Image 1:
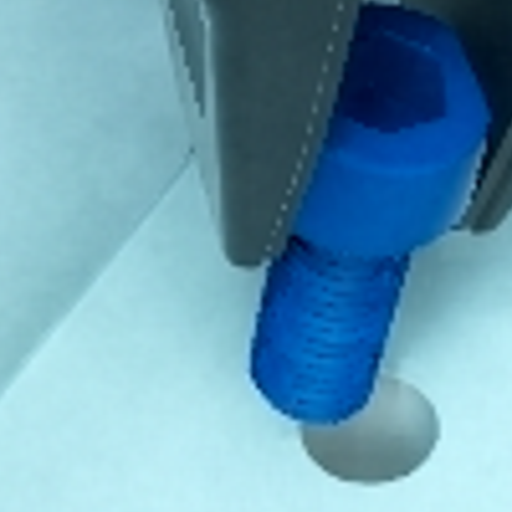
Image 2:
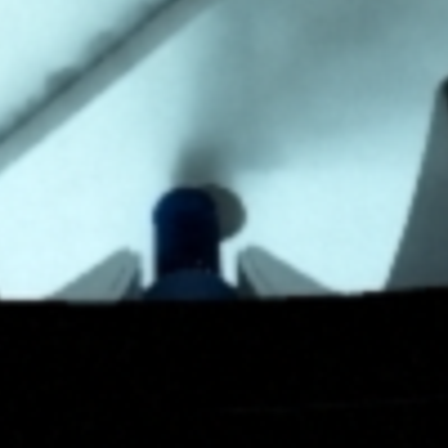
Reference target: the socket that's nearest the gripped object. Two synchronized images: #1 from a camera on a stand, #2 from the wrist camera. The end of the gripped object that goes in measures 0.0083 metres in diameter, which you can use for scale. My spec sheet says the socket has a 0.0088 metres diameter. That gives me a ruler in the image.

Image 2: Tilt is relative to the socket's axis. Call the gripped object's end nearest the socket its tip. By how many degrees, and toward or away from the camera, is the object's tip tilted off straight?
2.7 degrees, toward the camera.
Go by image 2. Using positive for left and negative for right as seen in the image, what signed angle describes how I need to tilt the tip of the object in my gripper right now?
-7.8°
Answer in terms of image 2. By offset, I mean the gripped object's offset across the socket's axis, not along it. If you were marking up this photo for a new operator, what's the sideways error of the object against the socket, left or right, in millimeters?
Left, 4 mm
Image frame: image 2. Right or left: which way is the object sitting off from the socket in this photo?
left
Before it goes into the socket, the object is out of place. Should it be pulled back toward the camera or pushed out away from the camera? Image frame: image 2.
Pushed out
